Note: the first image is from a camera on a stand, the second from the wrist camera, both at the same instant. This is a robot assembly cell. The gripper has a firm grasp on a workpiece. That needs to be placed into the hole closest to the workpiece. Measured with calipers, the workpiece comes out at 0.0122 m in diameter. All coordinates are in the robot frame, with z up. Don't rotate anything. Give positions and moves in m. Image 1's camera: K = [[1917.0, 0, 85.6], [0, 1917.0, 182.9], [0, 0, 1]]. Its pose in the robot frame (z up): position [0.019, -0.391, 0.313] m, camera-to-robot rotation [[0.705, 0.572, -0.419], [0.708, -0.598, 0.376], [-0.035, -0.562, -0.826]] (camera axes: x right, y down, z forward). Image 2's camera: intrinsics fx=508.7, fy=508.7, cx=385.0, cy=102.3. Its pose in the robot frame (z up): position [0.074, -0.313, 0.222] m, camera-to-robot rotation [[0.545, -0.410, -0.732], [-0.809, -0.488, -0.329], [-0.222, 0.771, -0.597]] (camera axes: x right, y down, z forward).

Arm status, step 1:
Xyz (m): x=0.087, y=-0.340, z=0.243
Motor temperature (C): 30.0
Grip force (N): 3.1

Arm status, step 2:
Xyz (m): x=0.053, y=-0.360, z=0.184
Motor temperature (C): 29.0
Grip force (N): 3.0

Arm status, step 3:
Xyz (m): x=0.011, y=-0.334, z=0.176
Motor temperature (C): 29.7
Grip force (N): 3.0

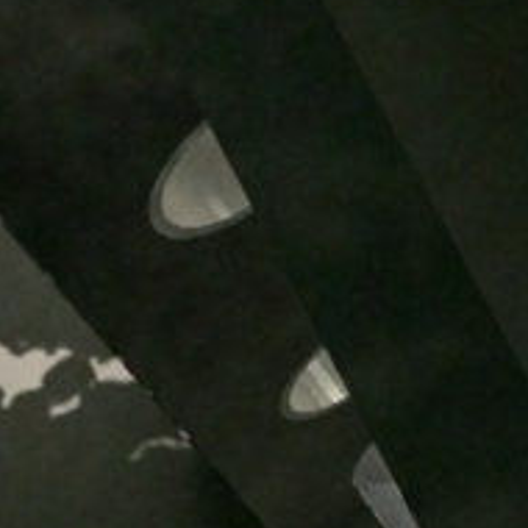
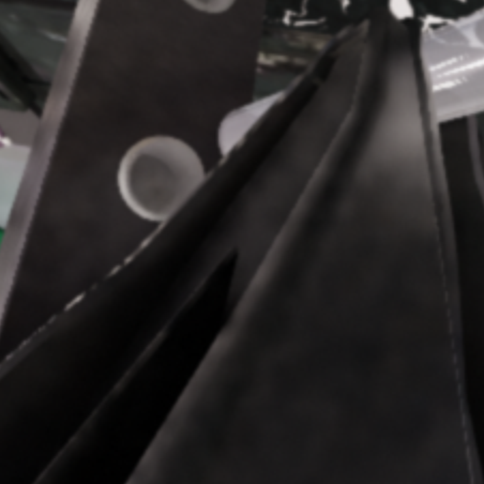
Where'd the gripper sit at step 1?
x=0.087, y=-0.340, z=0.243

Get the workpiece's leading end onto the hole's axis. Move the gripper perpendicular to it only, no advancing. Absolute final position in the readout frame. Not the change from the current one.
x=0.012, y=-0.332, z=0.179

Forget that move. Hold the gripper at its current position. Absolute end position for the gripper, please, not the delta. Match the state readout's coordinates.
x=0.011, y=-0.334, z=0.176
